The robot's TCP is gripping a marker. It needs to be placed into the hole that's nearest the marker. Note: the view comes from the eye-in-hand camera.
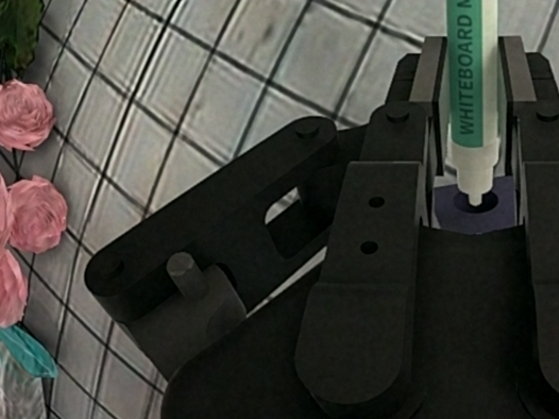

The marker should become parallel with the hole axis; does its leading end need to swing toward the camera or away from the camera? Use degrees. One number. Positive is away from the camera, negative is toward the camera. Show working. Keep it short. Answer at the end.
Leading end at (475, 206)
50 mm back along its center line: (472, 67)
If it were straight, that would be at (473, 64)
The difference has a component of 2.8 px toward the camera
At about 1.08 px/mm, that's 2.8 / 1.08 = 2.6 mm
Its rear end leans asin(2.6 / 50) = 3° that way, so its leading end points away from the camera
=> -3

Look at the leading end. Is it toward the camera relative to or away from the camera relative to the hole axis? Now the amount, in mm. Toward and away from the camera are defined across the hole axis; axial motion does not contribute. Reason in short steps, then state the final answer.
Leading end at (475, 206), hole at (475, 200)
Gap along the axis ≈ 2.3 mm
Pushed straight in, it lands at (475, 211)
Its miss has a component of 11.3 px toward the camera
Scale that way ≈ 1.64 px/mm
Offset = 11.3 / 1.64 = 6.9 mm
=> Toward, 6.9 mm

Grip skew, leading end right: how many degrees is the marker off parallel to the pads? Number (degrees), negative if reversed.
0

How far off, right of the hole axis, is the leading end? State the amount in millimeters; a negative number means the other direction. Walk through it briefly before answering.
Leading end at (475, 206), hole at (475, 200)
Gap along the axis ≈ 2.3 mm
Pushed straight in, it lands at (475, 211)
Its miss has a component of 0.4 px left
Scale that way ≈ 2.92 px/mm
Offset = 0.4 / 2.92 = 0.1 mm
=> -0.1
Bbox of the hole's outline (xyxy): [452, 188, 498, 213]
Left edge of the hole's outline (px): (452, 200)
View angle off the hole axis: 56°
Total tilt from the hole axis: 3°
